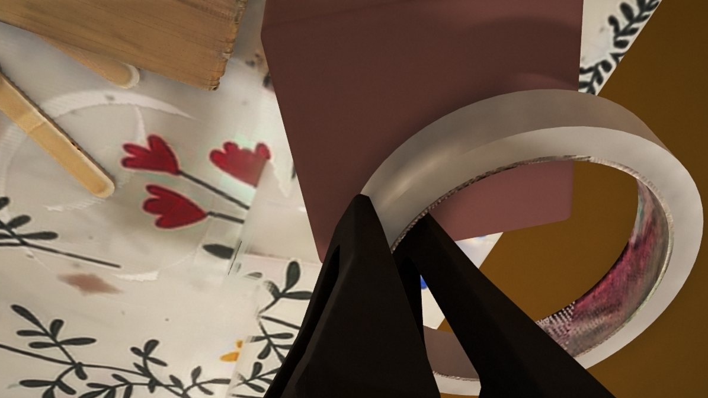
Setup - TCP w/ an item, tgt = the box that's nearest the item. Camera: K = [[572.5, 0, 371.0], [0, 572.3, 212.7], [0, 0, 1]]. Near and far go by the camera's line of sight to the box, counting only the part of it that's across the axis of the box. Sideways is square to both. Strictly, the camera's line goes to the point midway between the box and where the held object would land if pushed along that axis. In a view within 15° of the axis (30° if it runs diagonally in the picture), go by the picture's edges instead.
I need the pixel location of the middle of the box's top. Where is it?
(437, 139)
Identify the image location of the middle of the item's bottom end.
(504, 243)
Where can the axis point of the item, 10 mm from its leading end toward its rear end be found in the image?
(513, 266)
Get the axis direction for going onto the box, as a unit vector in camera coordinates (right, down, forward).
[-0.11, -0.55, 0.82]
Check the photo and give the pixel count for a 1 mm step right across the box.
3.6
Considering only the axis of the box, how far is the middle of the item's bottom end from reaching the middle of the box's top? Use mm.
13.2 mm
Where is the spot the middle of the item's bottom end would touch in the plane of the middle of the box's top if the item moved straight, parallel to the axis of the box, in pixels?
(491, 218)
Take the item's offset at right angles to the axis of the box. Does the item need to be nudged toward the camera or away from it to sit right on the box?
Toward it
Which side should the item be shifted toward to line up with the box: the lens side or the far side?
the lens side
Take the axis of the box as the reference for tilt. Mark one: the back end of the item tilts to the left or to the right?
left
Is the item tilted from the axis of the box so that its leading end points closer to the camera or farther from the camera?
closer
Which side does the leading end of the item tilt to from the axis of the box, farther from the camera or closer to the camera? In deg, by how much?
3° closer
